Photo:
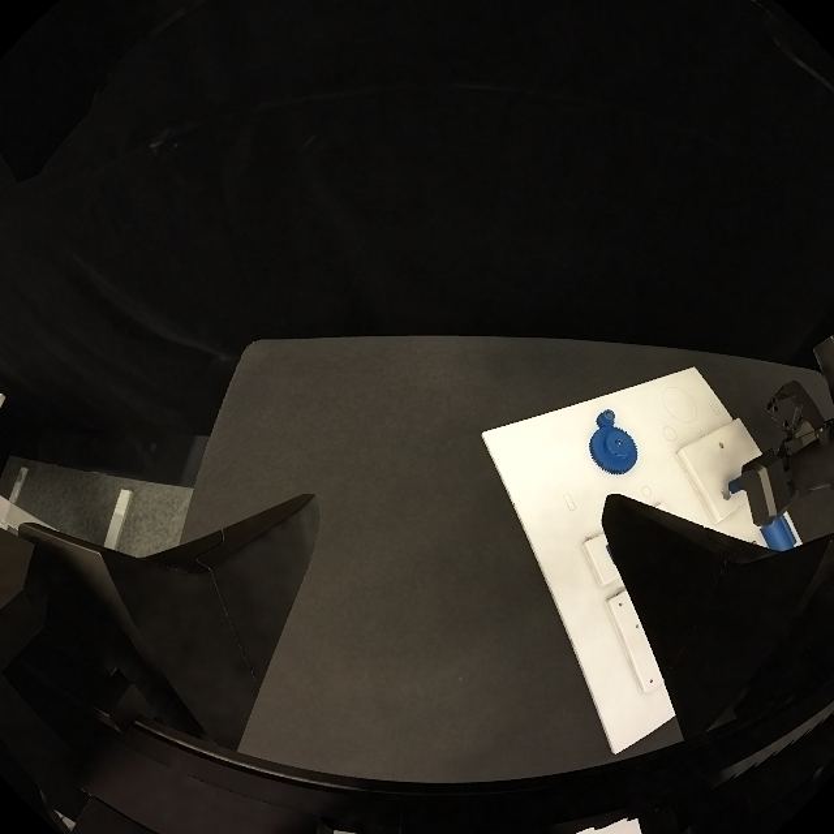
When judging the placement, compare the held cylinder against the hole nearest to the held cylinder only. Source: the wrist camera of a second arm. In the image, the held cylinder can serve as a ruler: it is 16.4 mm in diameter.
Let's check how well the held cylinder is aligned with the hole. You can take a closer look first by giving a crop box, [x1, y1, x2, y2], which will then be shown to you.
[660, 430, 800, 570]
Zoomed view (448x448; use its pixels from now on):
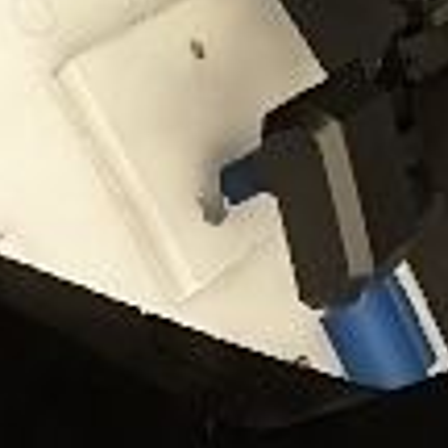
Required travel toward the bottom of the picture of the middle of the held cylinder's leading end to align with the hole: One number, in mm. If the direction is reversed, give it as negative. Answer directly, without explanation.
1.9
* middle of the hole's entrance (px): [212, 205]
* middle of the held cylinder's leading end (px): [230, 185]
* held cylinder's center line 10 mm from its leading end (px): [247, 176]
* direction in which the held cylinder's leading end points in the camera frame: [-0.04, 0.47, 0.88]
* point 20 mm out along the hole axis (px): [242, 182]
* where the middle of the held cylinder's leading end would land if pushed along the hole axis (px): [223, 190]
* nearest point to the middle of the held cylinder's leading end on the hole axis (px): [219, 200]
